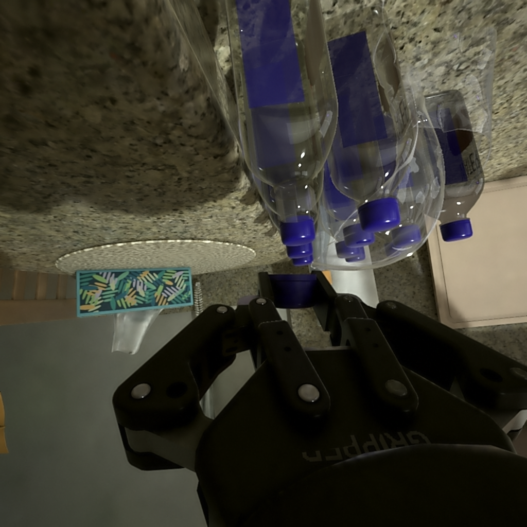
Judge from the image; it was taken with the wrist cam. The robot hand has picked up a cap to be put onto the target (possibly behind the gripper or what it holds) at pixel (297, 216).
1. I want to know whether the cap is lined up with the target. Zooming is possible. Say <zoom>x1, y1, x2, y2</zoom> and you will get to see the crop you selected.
<zoom>230, 200, 370, 340</zoom>
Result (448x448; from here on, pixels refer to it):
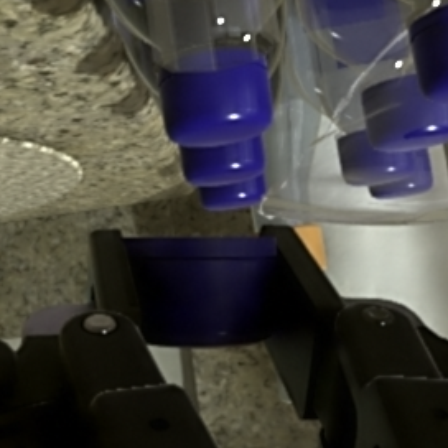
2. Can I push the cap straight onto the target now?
No. Swing the cap's tail end 7° right and 5° to the near side, pivoting on its leading end. Shift the cap 9.1 mm right and 2.6 mm to the far side. Then push it straight on.
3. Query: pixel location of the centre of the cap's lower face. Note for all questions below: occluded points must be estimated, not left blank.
[196, 237]
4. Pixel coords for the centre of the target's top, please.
[216, 52]
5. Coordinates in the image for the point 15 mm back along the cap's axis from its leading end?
[196, 314]
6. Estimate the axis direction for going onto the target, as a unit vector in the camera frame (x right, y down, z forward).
[-0.12, -0.98, 0.15]
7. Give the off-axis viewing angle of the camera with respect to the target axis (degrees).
72
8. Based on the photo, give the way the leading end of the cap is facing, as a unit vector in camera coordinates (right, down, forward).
[0.00, -1.00, 0.04]
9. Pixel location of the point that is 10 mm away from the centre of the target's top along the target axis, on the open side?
[223, 100]
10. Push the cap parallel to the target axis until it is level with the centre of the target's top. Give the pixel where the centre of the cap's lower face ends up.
[171, 56]
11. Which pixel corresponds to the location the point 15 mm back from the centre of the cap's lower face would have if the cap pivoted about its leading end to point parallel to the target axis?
[206, 314]
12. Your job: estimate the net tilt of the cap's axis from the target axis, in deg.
9
